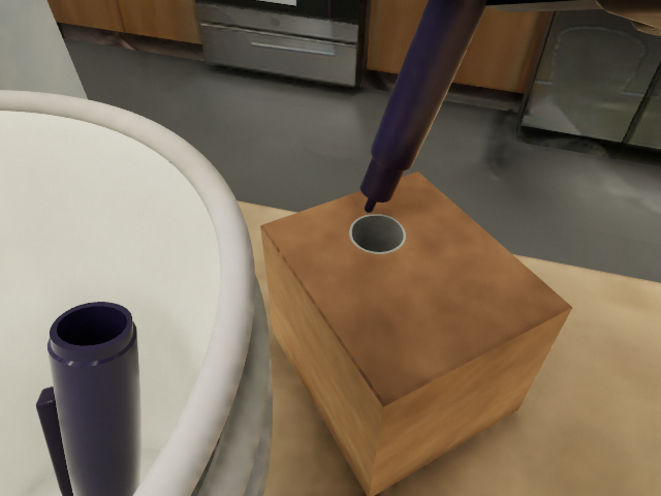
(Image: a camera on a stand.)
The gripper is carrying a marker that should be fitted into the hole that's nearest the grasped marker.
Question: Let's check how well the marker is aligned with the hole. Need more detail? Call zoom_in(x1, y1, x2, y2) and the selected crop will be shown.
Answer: zoom_in(260, 50, 500, 290)
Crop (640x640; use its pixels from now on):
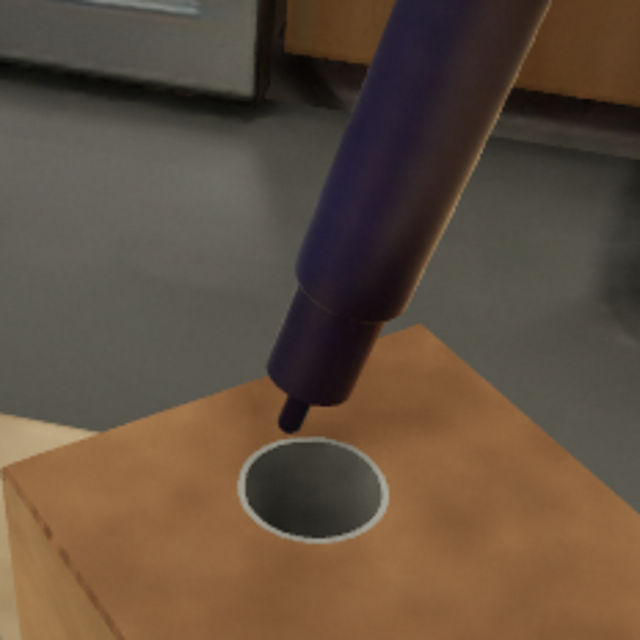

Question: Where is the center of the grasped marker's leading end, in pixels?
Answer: [286, 430]

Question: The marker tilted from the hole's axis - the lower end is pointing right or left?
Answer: left

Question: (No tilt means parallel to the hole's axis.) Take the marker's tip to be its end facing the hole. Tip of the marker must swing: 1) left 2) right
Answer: 2

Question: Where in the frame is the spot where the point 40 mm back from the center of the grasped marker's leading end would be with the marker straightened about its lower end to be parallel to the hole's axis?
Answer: [312, 70]

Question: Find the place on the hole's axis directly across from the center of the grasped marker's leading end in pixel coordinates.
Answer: [314, 470]

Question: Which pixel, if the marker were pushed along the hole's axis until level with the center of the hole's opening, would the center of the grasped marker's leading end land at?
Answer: [284, 448]

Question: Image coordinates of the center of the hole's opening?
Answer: [313, 487]

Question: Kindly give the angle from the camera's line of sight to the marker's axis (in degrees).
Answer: 53°

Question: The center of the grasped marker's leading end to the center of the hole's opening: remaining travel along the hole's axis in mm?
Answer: 2.4 mm

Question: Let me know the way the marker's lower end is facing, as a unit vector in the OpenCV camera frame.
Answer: [-0.27, 0.69, 0.67]

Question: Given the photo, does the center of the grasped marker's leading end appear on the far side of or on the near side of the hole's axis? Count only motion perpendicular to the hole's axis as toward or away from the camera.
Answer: far side

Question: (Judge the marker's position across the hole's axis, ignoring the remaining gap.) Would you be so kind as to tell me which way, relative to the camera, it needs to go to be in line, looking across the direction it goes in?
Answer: Toward the camera
